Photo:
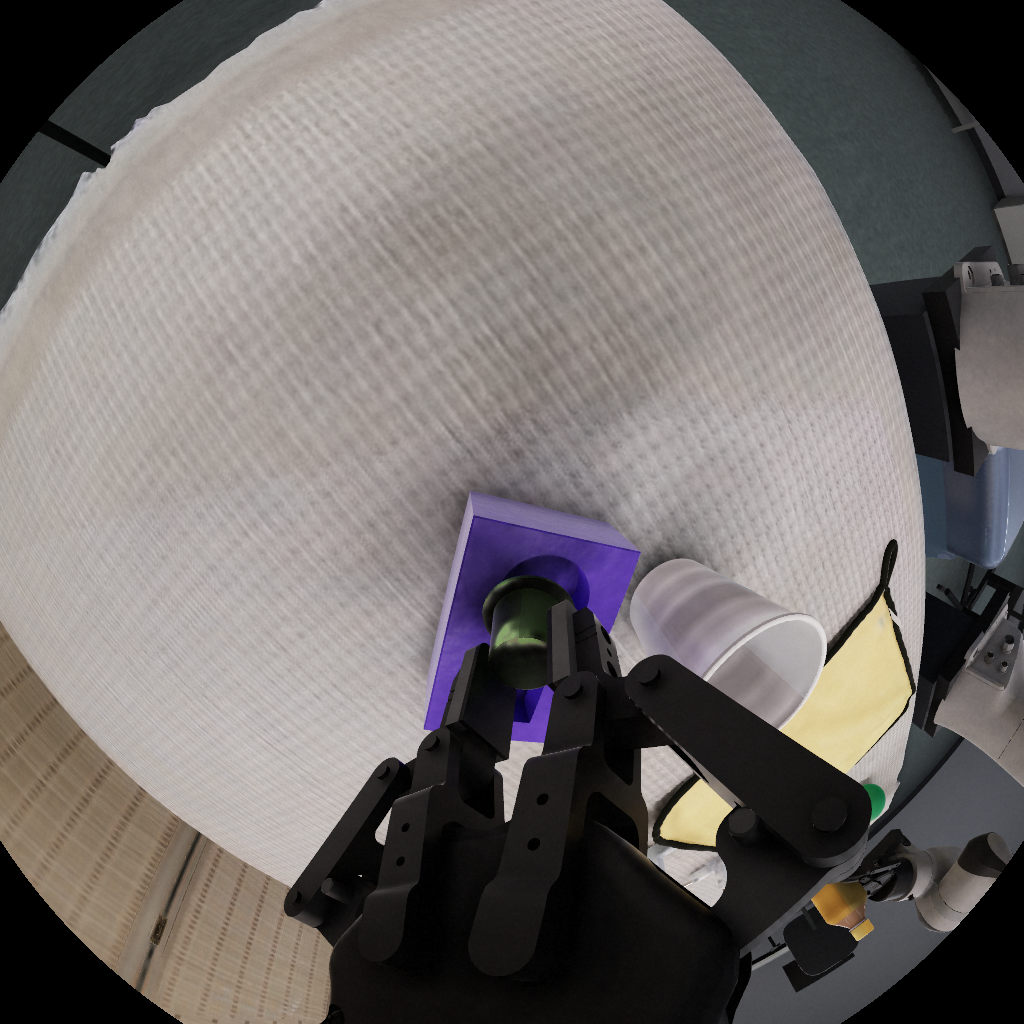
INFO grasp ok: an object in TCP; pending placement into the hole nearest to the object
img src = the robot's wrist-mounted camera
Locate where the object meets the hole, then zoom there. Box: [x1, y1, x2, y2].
[380, 480, 640, 740]
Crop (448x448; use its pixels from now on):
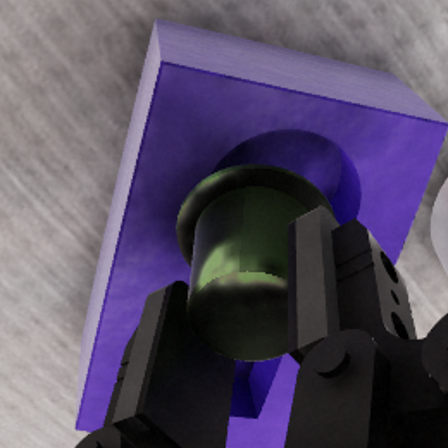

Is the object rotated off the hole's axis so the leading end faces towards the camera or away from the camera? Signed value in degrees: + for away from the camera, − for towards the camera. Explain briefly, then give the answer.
Leading end at [256, 231]
20 mm back along its center line: [252, 291]
If it were straight, that would be at [273, 282]
The difference has a component of 2.3 px away from the camera
At about 4.21 px/mm, that's 2.3 / 4.21 = 0.5 mm
Its back end leans asin(0.5 / 20) = 1° that way, so its leading end points towards the camera
=> -1

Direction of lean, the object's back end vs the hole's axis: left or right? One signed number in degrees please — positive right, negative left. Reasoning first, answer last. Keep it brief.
Leading end at [256, 231]
20 mm back along its center line: [252, 291]
If it were straight, that would be at [273, 282]
The difference has a component of 22.8 px left
At about 5.25 px/mm, that's 22.8 / 5.25 = 4.3 mm
Its back end leans asin(4.3 / 20) = 12° that way, so its leading end points right
=> -12
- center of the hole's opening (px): [282, 205]
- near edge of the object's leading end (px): [230, 166]
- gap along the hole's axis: 8.2 mm
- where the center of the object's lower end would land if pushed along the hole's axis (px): [250, 214]
